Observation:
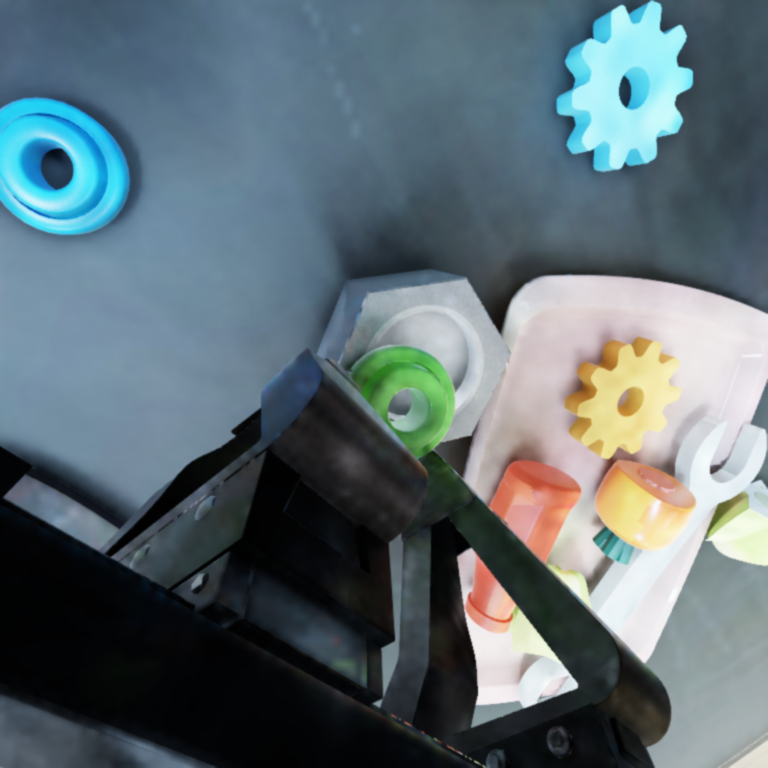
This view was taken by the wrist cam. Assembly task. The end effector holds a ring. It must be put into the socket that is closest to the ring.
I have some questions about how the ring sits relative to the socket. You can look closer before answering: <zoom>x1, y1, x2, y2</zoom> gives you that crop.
<zoom>200, 220, 520, 540</zoom>
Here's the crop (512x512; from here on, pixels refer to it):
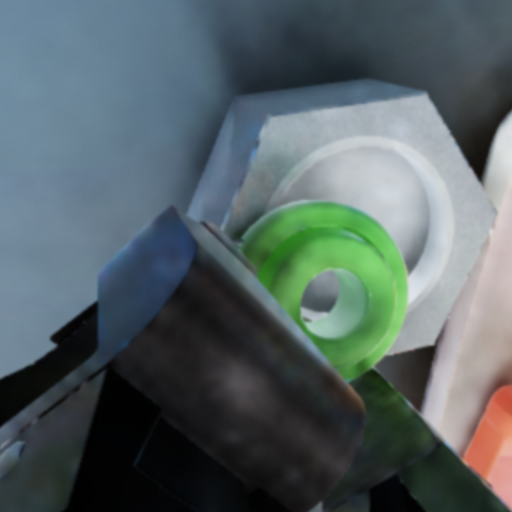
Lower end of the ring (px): (309, 291)
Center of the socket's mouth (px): (359, 240)
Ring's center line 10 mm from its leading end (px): (328, 301)
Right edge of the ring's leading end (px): (392, 281)
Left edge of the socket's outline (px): (265, 248)
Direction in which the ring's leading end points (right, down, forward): [-0.32, -0.14, 0.94]
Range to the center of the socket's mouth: 14.7 cm
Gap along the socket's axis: 8.6 mm
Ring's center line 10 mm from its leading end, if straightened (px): (326, 311)
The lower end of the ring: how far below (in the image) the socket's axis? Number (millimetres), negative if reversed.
6.4
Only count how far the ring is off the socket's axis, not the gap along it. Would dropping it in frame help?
No
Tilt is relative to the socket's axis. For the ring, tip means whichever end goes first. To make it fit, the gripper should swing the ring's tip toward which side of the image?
Right
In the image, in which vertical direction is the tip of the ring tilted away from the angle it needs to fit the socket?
Down
